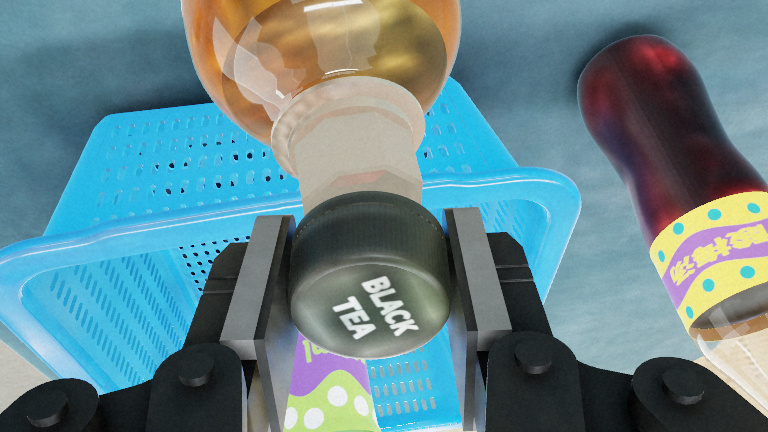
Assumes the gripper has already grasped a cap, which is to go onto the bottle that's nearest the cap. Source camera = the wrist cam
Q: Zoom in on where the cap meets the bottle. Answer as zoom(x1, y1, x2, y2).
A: zoom(230, 100, 500, 370)
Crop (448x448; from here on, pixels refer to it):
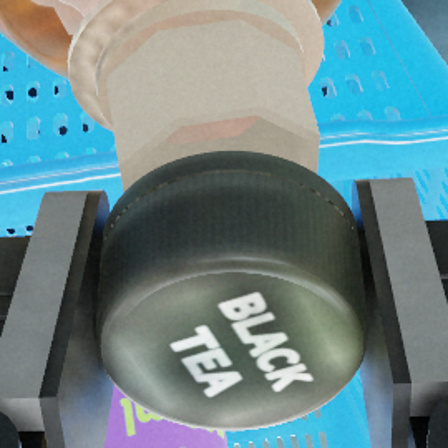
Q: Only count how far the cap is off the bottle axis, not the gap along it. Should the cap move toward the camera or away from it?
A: toward
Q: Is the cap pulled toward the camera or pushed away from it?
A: pushed
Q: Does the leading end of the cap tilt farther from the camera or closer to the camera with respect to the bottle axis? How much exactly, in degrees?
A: farther, 14.3°
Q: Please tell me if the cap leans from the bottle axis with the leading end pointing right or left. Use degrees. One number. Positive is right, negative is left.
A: 7.6
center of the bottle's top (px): (221, 175)
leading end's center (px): (231, 247)
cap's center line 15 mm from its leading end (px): (232, 345)
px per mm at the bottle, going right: 8.6
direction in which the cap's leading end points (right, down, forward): [-0.03, -0.67, 0.75]
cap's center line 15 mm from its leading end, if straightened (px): (254, 361)
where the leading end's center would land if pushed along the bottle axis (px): (222, 205)
